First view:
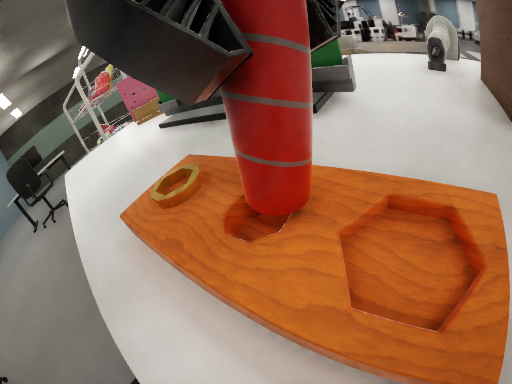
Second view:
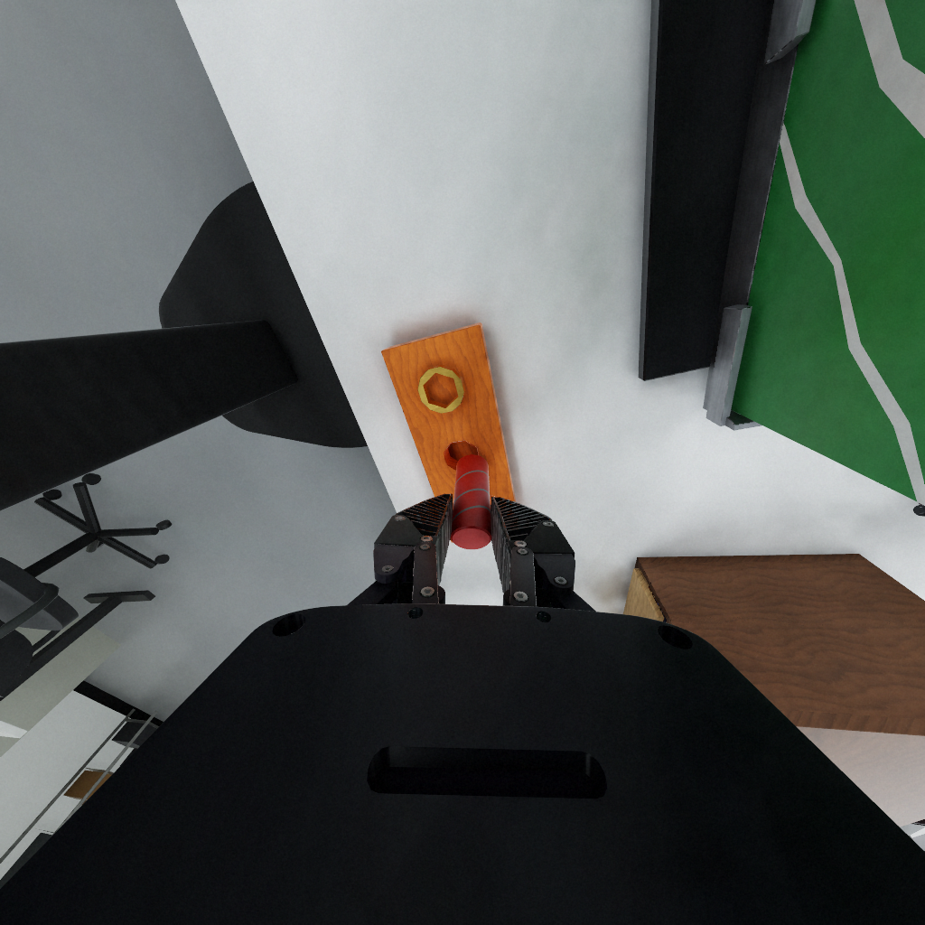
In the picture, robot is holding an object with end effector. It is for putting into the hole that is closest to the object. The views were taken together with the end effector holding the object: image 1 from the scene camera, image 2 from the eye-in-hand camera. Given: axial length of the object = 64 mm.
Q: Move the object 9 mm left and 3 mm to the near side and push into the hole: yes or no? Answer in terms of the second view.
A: No. Tilt the object's tail end 5 degrees left and 10 degrees to the near side, pivoting on its leading end. Then make that move, and guide it straight in.
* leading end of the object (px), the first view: [277, 192]
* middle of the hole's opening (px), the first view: [256, 211]
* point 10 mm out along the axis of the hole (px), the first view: [247, 191]
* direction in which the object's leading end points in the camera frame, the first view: [0.14, 0.72, 0.68]
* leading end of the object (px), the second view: [472, 465]
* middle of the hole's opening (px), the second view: [461, 457]
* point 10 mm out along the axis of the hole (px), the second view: [460, 463]
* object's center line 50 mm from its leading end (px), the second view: [471, 519]
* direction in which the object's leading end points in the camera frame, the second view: [0.04, -0.66, 0.75]
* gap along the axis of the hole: 5 mm
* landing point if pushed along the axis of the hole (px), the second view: [472, 462]
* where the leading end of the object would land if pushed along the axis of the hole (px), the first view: [280, 201]
